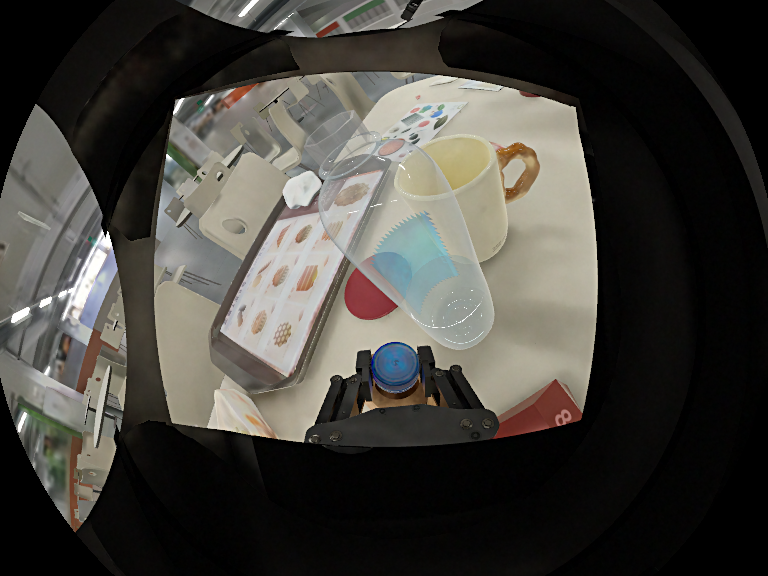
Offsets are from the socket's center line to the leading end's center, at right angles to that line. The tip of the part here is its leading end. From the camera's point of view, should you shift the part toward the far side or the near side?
The near side
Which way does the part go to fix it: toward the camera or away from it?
Toward the camera, 2 mm.
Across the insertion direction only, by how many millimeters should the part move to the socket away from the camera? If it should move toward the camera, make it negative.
-2 mm
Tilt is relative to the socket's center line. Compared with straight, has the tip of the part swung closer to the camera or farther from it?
farther
